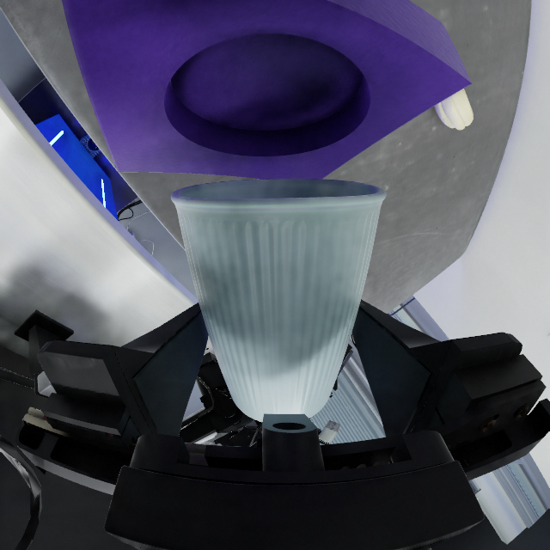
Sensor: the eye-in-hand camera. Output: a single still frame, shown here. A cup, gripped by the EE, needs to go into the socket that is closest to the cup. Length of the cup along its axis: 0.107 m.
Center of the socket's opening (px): (266, 111)
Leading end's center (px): (277, 183)
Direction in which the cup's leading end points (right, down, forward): [-0.02, -0.92, -0.39]
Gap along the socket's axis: 35.3 mm
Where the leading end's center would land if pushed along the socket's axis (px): (275, 111)
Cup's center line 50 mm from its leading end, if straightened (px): (279, 313)

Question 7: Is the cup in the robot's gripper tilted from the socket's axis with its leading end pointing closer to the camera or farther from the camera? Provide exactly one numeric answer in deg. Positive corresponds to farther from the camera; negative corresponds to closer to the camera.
-26

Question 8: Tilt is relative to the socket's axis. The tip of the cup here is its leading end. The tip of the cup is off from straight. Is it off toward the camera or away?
toward

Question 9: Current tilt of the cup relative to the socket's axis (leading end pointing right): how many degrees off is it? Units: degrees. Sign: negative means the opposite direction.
0

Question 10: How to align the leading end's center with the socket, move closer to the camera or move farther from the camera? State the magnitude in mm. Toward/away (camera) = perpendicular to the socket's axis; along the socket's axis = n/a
Farther, 0.1 mm
